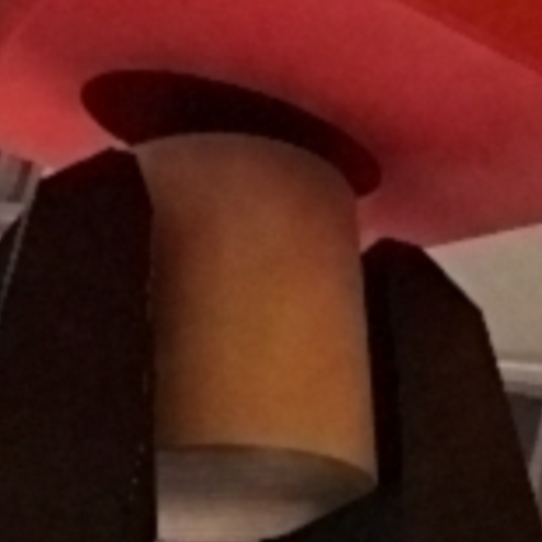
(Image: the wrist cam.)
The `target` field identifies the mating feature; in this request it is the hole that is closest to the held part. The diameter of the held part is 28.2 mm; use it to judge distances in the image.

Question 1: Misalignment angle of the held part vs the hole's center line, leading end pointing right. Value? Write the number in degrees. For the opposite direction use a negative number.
-15

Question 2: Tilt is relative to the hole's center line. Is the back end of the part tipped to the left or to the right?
right

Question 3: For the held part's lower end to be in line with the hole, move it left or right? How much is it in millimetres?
left, 0.5 mm

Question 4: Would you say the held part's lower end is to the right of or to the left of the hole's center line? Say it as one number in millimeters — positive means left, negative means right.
-0.5

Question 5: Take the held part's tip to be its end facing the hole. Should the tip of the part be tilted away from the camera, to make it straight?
No

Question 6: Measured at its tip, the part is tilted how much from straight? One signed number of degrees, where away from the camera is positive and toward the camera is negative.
+18°

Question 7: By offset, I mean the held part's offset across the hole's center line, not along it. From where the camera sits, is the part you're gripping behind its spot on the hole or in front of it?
Behind

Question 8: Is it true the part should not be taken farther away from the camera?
Yes
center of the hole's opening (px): [229, 141]
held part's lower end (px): [213, 211]
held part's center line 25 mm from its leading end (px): [215, 452]
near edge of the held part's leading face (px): [225, 129]
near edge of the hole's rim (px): [245, 87]
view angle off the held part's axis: 59°
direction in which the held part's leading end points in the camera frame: [-0.02, -0.85, 0.52]
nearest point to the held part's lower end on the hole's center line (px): [210, 204]
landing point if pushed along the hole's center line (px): [232, 149]
